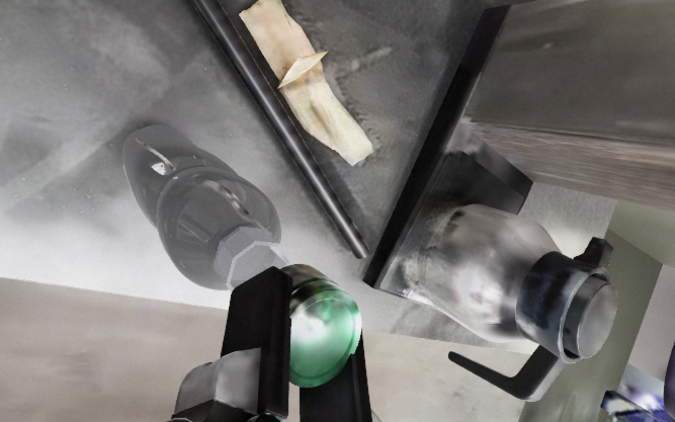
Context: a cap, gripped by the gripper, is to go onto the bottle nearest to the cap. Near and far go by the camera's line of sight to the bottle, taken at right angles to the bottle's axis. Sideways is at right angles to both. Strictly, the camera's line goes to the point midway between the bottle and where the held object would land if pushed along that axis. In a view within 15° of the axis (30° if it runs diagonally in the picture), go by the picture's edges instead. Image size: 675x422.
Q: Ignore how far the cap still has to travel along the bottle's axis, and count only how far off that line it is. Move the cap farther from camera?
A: No
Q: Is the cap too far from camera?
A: Yes
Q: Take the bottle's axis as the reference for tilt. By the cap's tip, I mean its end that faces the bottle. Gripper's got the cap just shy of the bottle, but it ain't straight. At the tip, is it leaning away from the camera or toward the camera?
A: Away
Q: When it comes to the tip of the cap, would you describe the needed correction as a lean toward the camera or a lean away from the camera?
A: Toward
